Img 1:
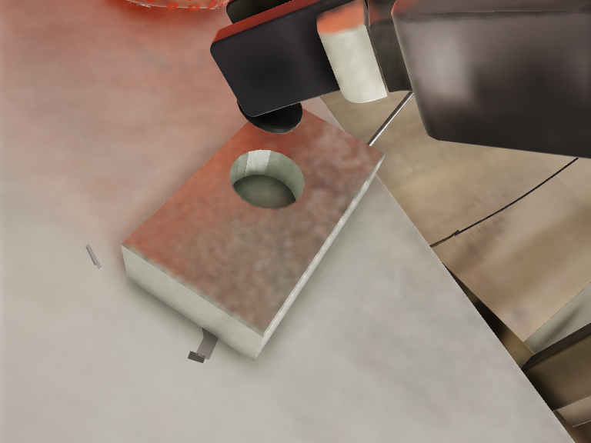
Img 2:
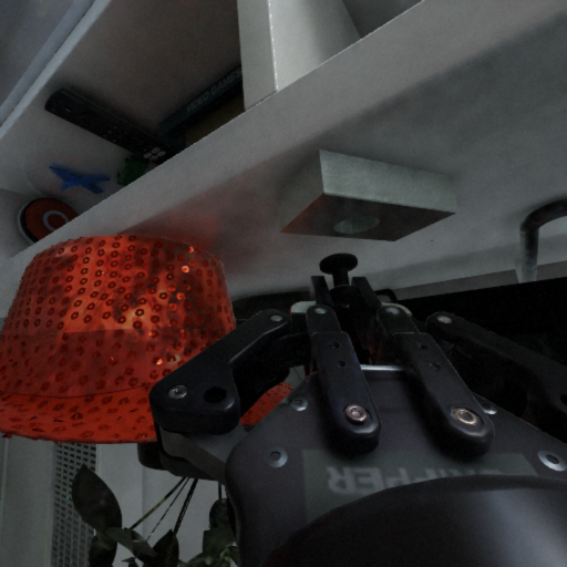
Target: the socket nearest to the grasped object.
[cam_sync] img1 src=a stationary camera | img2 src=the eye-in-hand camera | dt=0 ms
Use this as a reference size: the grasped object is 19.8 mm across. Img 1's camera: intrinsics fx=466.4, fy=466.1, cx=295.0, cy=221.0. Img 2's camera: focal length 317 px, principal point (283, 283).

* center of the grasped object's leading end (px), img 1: (268, 108)
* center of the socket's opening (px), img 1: (267, 178)
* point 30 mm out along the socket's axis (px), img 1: (284, 104)
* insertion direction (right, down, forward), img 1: [-0.20, 0.55, 0.81]
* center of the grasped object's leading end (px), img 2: (337, 261)
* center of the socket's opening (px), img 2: (356, 225)
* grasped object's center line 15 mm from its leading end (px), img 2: (342, 287)
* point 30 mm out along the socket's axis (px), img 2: (364, 281)
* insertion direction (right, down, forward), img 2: [-0.08, -0.98, 0.19]
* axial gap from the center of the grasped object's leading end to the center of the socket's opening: 18 mm
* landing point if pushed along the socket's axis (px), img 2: (334, 229)
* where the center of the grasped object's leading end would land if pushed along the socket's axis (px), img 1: (260, 149)
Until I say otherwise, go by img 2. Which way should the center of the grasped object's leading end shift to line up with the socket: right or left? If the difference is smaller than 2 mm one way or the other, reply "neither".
right
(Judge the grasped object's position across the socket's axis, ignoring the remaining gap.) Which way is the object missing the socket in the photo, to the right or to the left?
It's missing it to the left.
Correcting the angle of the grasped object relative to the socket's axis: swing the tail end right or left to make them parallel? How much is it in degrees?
left, 2.4 degrees
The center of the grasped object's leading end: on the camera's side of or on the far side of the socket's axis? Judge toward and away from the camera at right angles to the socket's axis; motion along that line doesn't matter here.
far side
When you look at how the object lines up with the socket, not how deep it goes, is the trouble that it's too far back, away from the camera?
Yes
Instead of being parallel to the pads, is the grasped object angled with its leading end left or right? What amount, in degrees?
left, 5.9 degrees
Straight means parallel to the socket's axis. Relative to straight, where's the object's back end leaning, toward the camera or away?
It's leaning toward the camera.
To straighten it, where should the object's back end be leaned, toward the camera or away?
It should be leaned away from the camera.
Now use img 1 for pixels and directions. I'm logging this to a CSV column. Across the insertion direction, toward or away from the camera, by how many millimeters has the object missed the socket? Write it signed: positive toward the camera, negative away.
-11
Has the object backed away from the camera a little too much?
Yes
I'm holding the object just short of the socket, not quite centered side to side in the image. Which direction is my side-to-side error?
Leftward.
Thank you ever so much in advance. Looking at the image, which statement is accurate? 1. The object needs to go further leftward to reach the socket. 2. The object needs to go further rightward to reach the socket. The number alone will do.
2
